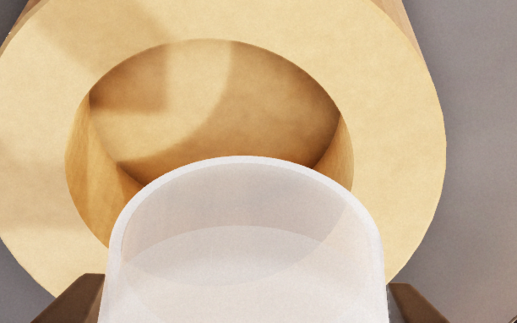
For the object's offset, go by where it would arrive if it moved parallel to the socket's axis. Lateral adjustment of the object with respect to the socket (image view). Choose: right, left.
Left
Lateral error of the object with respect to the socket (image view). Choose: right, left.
Right
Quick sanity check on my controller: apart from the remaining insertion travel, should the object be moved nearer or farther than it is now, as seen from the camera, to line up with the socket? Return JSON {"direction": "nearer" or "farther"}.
{"direction": "nearer"}
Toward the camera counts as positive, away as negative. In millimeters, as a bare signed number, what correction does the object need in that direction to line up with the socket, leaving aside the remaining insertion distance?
7
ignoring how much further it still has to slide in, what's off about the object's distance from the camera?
it's too far
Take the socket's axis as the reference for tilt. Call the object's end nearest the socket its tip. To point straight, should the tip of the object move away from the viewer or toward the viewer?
away
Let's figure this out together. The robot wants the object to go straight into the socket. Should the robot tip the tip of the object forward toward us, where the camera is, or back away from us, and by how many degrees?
Back away from us, 8 degrees.
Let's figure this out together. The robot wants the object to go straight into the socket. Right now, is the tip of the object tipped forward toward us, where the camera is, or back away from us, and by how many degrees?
Forward toward us, 8 degrees.
